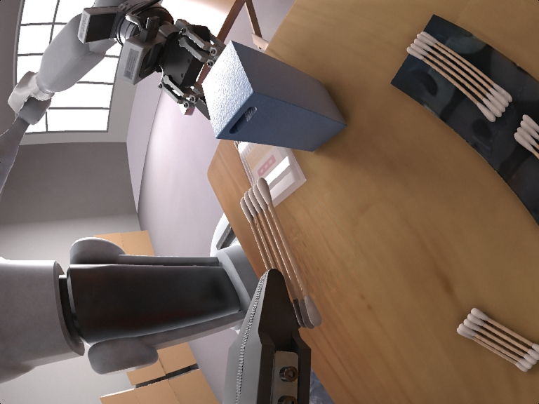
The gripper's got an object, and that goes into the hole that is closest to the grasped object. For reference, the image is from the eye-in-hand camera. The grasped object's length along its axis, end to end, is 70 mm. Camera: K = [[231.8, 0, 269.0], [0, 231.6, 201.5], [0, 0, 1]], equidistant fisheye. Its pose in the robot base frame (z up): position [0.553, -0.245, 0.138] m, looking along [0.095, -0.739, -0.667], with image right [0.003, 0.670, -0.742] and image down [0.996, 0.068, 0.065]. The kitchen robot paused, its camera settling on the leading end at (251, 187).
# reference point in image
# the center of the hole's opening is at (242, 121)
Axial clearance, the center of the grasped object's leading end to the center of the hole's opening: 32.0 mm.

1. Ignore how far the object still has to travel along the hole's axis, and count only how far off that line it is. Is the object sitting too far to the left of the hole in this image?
Yes
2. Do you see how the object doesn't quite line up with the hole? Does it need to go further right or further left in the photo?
It needs to go further right.
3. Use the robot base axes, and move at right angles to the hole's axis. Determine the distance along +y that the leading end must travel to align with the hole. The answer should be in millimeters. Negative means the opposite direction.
9.9
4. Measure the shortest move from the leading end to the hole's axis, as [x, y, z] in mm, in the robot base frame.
[-5.2, 9.9, 1.5]
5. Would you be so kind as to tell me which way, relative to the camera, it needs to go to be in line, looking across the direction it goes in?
Toward the camera
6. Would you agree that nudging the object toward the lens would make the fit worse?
No
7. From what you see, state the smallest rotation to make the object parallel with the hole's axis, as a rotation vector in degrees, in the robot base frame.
[-1, 2, -6]
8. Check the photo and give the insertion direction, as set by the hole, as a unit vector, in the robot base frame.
[-0.88, -0.47, 0.00]
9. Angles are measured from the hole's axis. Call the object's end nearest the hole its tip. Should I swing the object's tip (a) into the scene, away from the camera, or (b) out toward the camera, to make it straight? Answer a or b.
b
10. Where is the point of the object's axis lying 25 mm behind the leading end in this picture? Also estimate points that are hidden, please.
(269, 234)
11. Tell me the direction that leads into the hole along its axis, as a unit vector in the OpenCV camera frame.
[-0.32, -0.91, 0.26]
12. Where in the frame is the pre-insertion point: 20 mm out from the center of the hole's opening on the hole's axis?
(254, 153)
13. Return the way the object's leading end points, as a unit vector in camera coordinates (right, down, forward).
[-0.35, -0.87, 0.36]
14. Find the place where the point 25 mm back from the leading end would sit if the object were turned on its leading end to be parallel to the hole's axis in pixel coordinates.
(267, 236)
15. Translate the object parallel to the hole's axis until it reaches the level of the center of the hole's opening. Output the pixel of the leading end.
(234, 134)
